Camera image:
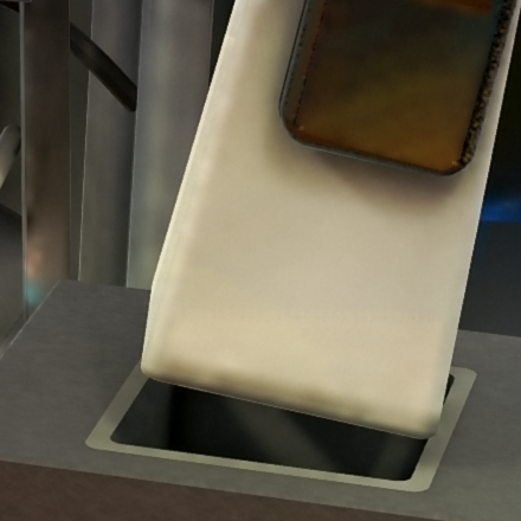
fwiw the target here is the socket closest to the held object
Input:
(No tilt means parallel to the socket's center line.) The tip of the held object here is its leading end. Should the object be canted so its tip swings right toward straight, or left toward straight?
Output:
Right
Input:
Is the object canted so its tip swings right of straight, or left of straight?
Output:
Left
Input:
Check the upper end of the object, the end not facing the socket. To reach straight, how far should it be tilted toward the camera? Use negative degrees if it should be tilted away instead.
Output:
3°
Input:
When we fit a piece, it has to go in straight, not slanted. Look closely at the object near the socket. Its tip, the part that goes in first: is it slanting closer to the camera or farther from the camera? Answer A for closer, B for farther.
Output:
A
